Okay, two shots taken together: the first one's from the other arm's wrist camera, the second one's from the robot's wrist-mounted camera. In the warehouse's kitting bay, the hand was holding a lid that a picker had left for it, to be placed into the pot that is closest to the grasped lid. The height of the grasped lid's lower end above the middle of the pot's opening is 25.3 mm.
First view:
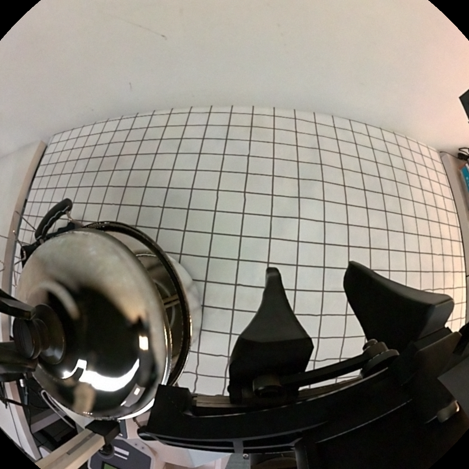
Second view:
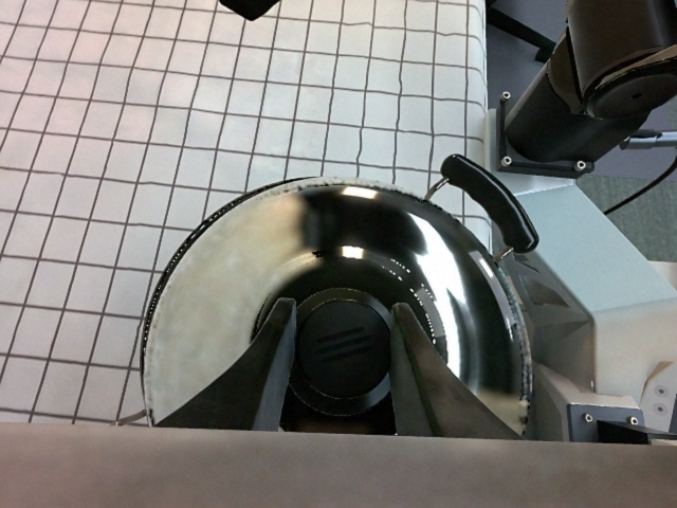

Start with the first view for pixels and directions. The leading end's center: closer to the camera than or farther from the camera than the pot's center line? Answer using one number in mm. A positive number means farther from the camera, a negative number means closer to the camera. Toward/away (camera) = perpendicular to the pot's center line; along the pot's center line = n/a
11.0

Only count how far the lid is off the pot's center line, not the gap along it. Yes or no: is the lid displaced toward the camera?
No
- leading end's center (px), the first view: x=78, y=328
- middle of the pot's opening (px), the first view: x=97, y=316
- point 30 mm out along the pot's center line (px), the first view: x=80, y=319
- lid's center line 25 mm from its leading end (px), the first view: x=62, y=331
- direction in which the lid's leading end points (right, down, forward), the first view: [0.01, 0.25, 0.97]
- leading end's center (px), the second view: x=339, y=350
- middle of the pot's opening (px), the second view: x=319, y=338
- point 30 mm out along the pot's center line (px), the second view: x=317, y=335
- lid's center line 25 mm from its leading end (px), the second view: x=340, y=349
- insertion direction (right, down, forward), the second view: [-0.01, 0.26, 0.97]
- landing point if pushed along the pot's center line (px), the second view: x=338, y=350
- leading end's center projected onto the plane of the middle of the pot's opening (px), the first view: x=92, y=326

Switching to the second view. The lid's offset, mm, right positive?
12.2 mm

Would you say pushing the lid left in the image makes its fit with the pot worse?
No
